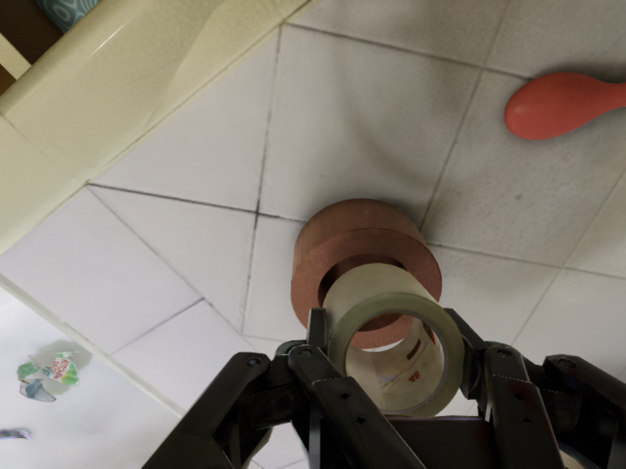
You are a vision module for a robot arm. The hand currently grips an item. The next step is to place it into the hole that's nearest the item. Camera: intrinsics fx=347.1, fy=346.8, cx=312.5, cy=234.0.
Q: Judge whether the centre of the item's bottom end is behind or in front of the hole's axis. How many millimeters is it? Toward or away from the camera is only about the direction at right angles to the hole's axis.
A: in front, 4.8 mm

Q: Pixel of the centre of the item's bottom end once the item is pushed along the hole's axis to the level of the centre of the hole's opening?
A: (368, 287)

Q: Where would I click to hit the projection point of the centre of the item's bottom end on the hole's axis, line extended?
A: (372, 323)

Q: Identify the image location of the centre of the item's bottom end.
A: (375, 315)

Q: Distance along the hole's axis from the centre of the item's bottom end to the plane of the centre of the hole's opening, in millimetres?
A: 24.2 mm

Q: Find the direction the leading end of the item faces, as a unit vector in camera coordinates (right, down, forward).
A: [0.02, -0.14, 0.99]

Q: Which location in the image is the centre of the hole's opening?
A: (366, 295)

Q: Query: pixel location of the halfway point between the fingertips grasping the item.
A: (379, 324)

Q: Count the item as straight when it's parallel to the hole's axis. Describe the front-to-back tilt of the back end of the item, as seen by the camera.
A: Leaning toward the camera

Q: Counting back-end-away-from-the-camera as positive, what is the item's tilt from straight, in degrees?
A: -19 degrees

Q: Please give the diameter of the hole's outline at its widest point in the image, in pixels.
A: 97 px

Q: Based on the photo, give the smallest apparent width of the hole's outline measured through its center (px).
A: 77 px

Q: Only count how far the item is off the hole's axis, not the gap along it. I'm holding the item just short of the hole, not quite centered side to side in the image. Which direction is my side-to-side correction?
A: Leftward.

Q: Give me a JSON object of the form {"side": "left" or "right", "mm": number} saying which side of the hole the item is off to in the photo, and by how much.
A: {"side": "right", "mm": 2.5}

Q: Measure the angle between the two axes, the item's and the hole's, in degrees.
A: 20°
